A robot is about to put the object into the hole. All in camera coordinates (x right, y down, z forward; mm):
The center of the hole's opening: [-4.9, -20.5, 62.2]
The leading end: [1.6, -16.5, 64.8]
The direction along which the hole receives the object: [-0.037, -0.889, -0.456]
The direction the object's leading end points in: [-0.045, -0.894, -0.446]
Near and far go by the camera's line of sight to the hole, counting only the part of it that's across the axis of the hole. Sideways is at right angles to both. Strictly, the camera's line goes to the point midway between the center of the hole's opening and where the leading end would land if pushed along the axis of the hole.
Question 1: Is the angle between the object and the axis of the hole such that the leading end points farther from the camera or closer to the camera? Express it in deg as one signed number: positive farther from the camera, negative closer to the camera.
+1
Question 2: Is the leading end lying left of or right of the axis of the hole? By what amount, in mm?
right, 6.3 mm
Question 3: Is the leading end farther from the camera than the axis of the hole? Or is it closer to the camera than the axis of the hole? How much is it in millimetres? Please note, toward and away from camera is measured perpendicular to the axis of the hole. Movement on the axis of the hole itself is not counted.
farther, 0.4 mm
